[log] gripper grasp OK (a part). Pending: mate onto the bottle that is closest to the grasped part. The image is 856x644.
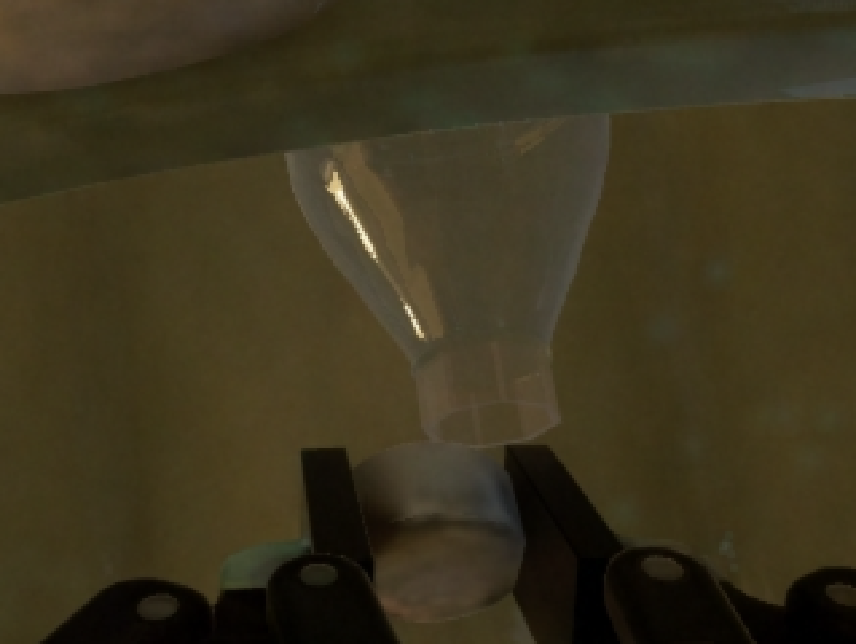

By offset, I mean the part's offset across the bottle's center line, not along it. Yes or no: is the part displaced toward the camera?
Yes
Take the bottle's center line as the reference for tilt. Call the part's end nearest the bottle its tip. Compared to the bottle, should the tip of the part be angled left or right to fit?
Right.
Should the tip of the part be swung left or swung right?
It should be swung right.
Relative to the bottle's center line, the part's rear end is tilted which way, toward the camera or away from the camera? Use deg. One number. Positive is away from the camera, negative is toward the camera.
-21
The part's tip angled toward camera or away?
away
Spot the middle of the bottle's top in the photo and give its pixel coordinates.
[491, 425]
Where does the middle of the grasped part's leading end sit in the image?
[422, 495]
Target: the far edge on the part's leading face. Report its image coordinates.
[434, 548]
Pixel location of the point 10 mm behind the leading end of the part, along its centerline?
[431, 549]
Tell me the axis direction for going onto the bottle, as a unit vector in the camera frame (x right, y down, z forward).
[-0.05, -0.87, 0.49]
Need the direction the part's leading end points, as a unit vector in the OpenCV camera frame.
[-0.02, -0.64, 0.77]
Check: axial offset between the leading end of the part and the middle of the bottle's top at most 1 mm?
no
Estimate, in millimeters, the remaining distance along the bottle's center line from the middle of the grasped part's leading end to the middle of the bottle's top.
12.1 mm
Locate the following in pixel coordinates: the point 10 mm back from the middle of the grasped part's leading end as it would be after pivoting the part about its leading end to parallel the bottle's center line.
[430, 559]
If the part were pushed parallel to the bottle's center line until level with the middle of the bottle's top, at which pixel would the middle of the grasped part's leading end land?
[413, 423]
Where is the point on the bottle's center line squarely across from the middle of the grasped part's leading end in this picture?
[502, 496]
